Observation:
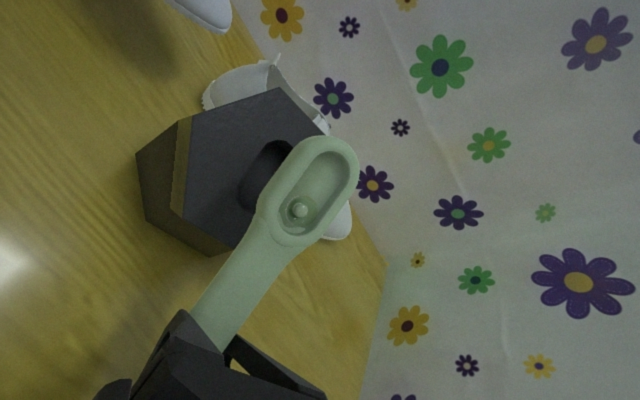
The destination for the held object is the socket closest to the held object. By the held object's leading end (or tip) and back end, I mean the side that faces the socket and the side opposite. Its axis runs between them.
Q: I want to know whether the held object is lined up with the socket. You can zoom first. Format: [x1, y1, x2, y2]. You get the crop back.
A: [170, 70, 360, 260]
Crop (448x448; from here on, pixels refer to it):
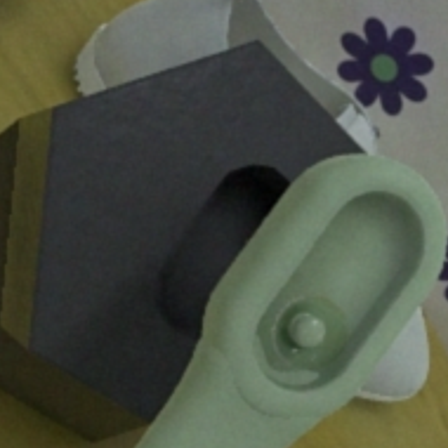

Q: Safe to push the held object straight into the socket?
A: No. Tilt the held object's back end 5° toward the top of the picture and 13° further from the camera, pivoting on its leading end. Move the held object 4.3 mm nearer to the camera. Then slide it straight in.

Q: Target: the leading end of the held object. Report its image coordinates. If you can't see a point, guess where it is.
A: x=291, y=266

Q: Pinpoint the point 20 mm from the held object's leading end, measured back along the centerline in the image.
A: x=313, y=278

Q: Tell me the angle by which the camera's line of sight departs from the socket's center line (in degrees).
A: 26

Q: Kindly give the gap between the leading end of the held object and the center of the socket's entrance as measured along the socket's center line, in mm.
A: 27.7

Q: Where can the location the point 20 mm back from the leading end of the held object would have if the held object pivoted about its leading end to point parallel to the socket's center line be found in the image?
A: x=330, y=274

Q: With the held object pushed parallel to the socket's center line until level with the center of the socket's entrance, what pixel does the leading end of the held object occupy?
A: x=245, y=258
